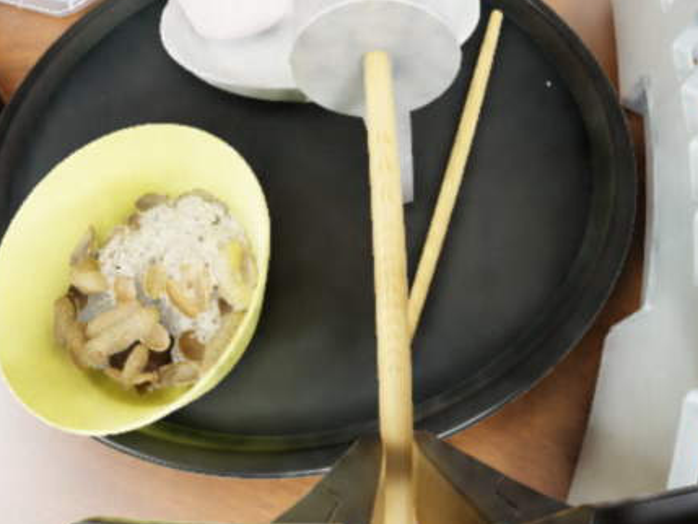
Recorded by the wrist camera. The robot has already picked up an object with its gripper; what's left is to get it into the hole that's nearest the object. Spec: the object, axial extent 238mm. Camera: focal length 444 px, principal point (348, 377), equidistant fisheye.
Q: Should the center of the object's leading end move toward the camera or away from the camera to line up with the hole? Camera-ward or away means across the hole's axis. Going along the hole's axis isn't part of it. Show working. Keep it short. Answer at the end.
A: Leading end at (376, 56), hole at (375, 65)
Gap along the axis ≈ 0.5 mm
Pushed straight in, it lands at (375, 55)
Its miss has a component of 9.8 px toward the camera
Scale that way ≈ 2.49 px/mm
Offset = 9.8 / 2.49 = 3.9 mm
=> away
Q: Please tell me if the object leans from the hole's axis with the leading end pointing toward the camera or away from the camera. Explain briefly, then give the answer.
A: If it were straight, the object would be seen about 41° from end-on
It's seen about 51° from end-on
Its tail end leans 51 - 41 = 10° away from the camera, so its leading end points toward the camera
=> toward
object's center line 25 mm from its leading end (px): (381, 129)
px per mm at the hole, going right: 3.6
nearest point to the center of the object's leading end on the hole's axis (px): (375, 66)
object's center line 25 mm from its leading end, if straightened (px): (382, 119)
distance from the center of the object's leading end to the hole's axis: 3.9 mm
